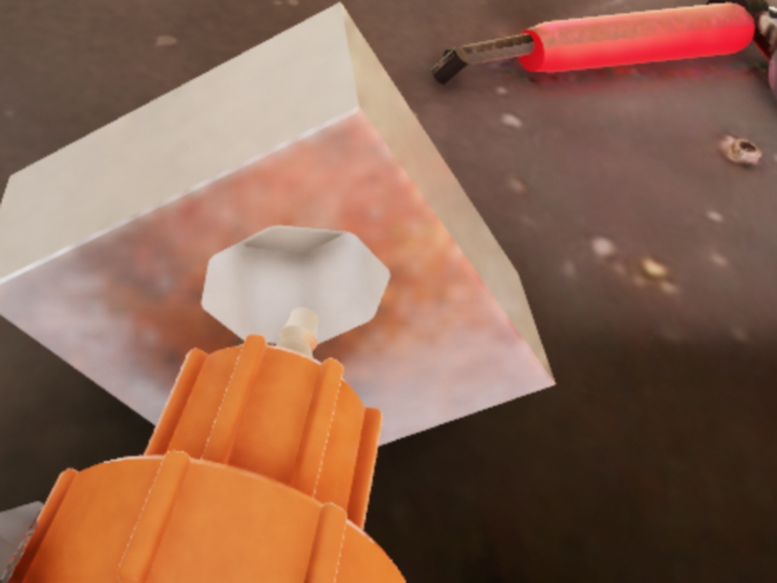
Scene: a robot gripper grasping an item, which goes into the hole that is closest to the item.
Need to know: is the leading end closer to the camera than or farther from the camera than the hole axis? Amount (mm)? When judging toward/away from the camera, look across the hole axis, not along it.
0.0 mm

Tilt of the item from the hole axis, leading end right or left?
Right

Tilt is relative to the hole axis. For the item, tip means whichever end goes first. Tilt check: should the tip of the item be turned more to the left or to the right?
left

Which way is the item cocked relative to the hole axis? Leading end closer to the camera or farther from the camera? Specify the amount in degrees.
Farther, 3°

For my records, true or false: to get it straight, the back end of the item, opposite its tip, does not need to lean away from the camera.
False
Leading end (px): (304, 316)
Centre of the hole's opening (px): (295, 289)
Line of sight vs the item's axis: 52°
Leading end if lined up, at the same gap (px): (296, 317)
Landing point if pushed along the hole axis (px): (302, 289)
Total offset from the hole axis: 1.7 mm
